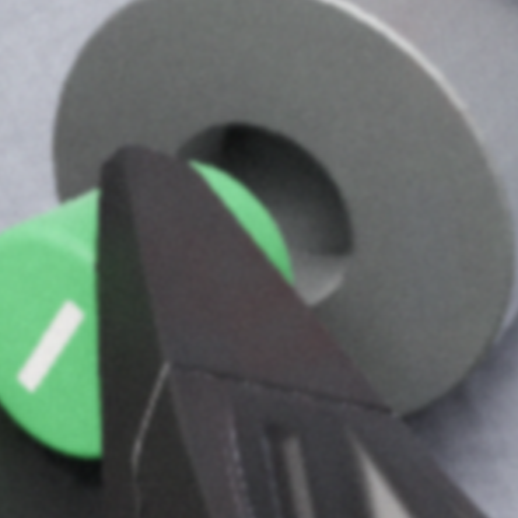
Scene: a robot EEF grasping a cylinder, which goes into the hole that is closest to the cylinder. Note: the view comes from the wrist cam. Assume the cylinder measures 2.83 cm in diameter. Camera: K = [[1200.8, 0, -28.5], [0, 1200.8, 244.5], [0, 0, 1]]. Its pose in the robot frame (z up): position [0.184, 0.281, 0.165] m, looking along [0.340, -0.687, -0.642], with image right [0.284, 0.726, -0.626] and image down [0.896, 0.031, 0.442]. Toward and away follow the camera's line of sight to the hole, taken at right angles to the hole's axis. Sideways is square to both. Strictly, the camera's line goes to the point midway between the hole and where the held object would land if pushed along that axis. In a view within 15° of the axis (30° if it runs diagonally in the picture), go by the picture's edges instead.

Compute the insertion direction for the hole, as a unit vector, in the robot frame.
[0.00, 0.00, -1.00]
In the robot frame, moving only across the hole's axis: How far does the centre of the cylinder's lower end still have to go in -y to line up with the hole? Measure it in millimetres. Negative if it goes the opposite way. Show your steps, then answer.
Move down in the image ≈ 0.3 mm, along [0.80, 0.60, 0.00]
Move away from the camera ≈ 4.9 mm, along [0.60, -0.80, 0.00]
y: 0.3 × 0.6 + 4.9 × -0.8 = -3.7 mm
So: 3.7
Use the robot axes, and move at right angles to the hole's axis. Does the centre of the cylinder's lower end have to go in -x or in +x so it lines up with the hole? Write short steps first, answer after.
Move down in the image ≈ 0.3 mm, along [0.80, 0.60, 0.00]
Move away from the camera ≈ 4.9 mm, along [0.60, -0.80, 0.00]
x: 0.3 × 0.8 + 4.9 × 0.6 = 3.2 mm
So: +x
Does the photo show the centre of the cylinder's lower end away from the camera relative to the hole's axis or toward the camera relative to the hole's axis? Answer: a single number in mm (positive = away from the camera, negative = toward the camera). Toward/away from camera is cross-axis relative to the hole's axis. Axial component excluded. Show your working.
Leading end at (199,265), hole at (253,219)
Gap along the axis ≈ 20.2 mm
Pushed straight in, it lands at (272,199)
Its miss has a component of 27.9 px toward the camera
Scale that way ≈ 5.67 px/mm
Offset = 27.9 / 5.67 = 4.9 mm
So: -4.9
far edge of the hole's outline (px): (196,271)
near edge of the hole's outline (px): (318,161)
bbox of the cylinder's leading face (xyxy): [112, 158, 298, 368]
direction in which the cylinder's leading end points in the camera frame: [0.70, -0.31, 0.65]
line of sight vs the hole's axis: 39°
